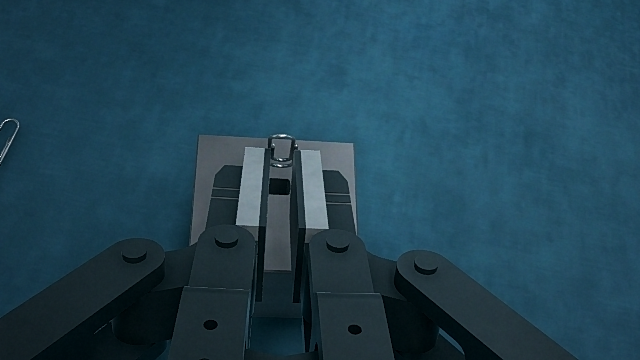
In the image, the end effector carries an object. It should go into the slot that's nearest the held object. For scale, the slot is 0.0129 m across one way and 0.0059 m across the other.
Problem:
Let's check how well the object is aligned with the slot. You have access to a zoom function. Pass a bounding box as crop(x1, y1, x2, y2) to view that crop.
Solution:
crop(170, 90, 340, 260)
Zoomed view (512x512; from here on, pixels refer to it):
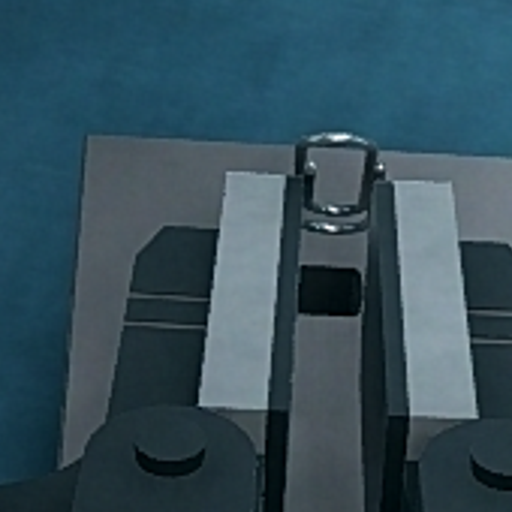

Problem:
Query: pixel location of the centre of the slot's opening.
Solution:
[301, 289]

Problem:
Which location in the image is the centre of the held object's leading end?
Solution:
[331, 230]

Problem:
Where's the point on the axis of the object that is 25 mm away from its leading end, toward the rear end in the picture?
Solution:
[340, 150]

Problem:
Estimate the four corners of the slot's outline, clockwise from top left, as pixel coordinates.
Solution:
[240, 261], [363, 268], [362, 317], [238, 311]

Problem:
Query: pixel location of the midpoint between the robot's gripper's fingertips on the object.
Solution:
[332, 311]

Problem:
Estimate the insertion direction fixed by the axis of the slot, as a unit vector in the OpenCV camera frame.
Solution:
[-0.13, 0.48, 0.87]

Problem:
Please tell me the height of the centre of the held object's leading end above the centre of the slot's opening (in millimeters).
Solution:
21.8 mm

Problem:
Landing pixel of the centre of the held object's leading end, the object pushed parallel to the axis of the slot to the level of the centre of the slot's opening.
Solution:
[315, 336]

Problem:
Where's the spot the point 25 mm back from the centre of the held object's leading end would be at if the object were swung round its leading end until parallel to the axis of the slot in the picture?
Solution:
[355, 83]

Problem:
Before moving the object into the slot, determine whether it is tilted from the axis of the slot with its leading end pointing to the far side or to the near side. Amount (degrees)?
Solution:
far side, 15°

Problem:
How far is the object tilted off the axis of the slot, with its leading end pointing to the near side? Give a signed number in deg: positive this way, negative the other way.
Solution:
-15

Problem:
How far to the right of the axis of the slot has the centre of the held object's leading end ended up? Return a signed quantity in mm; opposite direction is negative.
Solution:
2.1

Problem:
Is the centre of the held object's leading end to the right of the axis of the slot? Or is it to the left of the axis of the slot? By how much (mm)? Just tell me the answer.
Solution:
right, 2.1 mm

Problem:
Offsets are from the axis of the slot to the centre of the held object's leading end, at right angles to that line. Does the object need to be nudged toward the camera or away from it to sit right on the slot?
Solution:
Away from it

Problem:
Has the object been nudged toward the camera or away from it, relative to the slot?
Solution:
Toward it

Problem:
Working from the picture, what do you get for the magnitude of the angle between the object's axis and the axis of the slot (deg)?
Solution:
15°
